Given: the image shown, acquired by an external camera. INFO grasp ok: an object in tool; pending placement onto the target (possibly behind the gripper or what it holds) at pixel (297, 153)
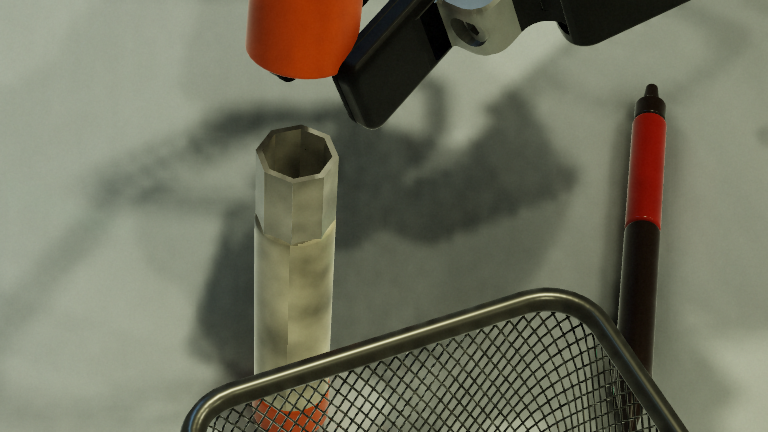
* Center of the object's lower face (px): (300, 51)
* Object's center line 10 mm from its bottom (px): (304, 11)
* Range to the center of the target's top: 46.7 cm
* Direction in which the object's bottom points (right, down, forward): [-0.11, 0.81, 0.58]
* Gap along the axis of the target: 36 mm
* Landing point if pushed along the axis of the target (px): (297, 167)
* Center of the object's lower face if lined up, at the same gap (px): (300, 36)
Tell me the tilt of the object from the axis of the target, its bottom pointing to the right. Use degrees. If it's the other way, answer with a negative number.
-3
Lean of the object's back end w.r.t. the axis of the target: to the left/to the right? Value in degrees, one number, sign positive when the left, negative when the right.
-3
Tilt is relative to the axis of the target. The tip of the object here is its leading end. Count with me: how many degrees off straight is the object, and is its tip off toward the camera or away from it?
12 degrees, toward the camera.
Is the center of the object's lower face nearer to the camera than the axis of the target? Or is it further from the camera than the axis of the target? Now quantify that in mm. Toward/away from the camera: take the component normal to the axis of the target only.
Nearer, 5 mm
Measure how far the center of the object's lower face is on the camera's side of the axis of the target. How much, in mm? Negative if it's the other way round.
5
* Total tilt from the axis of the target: 12°
